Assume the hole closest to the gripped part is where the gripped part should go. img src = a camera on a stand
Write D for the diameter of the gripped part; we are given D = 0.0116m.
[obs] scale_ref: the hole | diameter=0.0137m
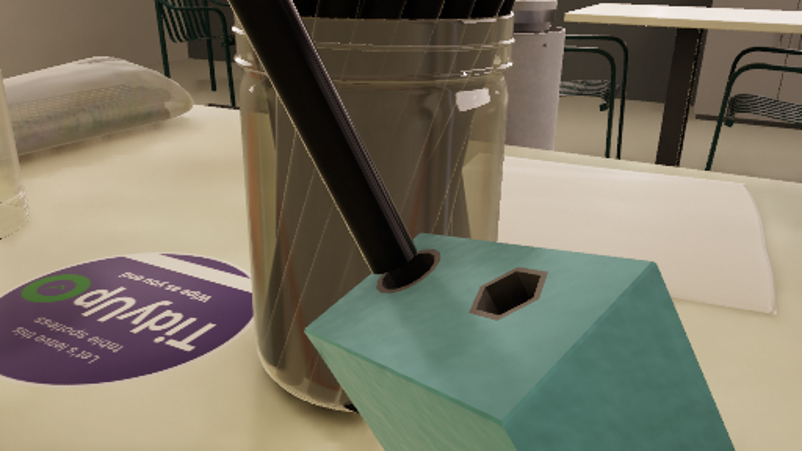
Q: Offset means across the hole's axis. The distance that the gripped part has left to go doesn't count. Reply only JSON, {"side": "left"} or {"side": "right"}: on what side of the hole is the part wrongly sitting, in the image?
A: {"side": "left"}

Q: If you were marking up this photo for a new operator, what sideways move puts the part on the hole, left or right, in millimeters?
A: Right, 1.6 mm

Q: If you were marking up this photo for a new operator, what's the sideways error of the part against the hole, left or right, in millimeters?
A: Left, 1.6 mm

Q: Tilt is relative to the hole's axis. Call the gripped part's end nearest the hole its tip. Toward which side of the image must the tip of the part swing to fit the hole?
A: Right

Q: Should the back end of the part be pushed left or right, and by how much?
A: Left, 3°

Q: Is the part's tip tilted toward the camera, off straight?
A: Yes.

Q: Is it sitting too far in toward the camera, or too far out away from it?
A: Too far out away from it

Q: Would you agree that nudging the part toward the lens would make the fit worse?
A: No

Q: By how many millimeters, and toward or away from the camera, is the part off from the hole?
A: 1.5 mm away from the camera.
